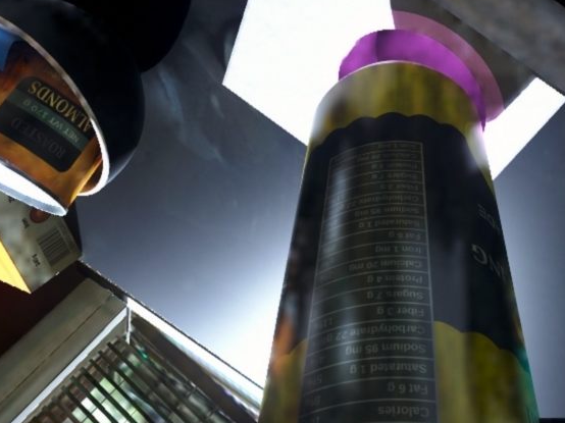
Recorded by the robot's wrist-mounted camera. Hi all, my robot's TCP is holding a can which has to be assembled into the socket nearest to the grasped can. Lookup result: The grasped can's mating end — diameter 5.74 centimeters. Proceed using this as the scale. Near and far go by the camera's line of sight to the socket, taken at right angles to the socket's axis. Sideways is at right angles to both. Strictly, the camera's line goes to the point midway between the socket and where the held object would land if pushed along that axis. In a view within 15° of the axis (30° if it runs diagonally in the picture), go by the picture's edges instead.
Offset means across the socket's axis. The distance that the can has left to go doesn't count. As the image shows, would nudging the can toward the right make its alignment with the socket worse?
Yes
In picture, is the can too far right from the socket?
Yes
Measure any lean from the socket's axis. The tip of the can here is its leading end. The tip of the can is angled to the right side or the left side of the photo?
It is angled to the left side.
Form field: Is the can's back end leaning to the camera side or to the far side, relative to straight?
The back end leans 15° to the camera side.
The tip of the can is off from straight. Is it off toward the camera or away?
away
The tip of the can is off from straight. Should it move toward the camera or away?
toward
